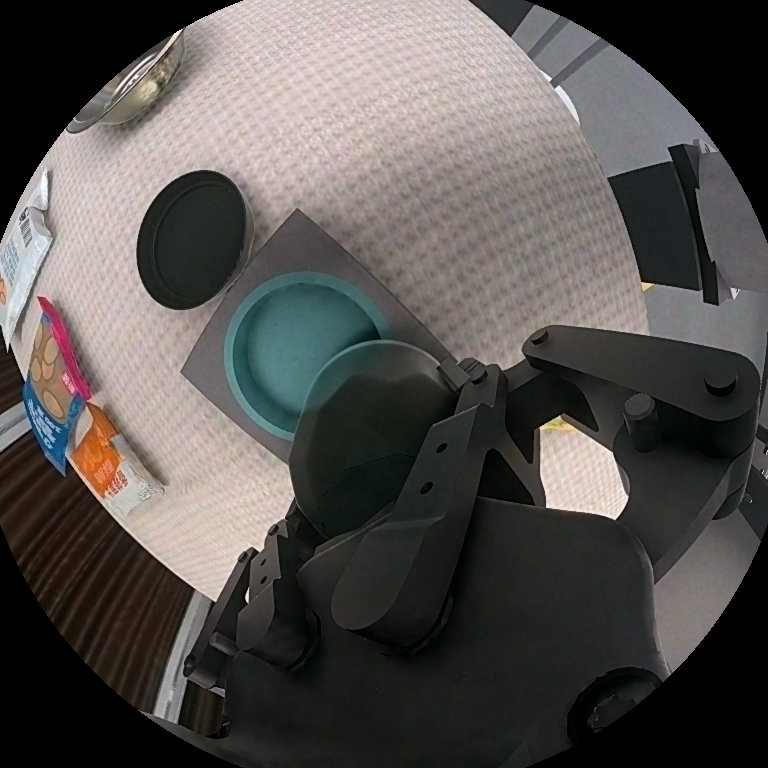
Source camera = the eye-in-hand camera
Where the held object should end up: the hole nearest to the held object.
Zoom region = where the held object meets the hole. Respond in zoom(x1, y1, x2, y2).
zoom(210, 130, 650, 570)
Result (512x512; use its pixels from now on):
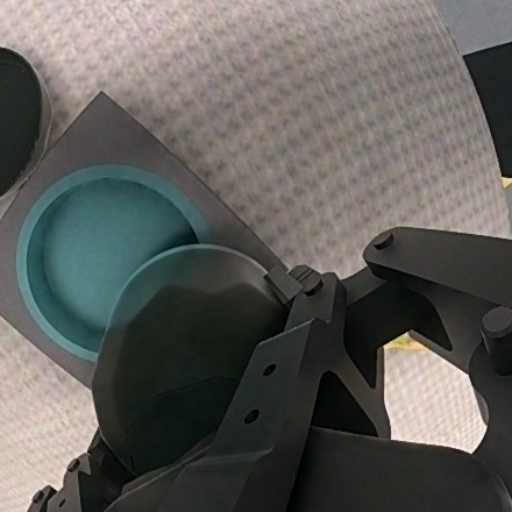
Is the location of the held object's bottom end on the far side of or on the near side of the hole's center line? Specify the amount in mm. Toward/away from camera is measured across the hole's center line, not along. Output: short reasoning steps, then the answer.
Leading end at [201, 333], hole at [110, 273]
Gap along the axis ≈ 3.8 mm
Pushed straight in, it lands at [200, 329]
Its miss has a component of 32.9 px to the far side
Scale that way ≈ 2.21 px/mm
Offset = 32.9 / 2.21 = 14.9 mm
So: Far side, 14.9 mm
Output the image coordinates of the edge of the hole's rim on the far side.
[97, 353]
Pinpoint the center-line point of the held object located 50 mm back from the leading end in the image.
[210, 411]
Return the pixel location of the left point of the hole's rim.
[26, 253]
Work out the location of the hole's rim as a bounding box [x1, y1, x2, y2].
[26, 178, 204, 355]
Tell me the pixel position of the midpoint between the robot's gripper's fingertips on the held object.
[206, 355]
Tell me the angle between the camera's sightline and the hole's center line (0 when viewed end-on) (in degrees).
21 degrees
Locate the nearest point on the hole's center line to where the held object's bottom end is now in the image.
[108, 276]
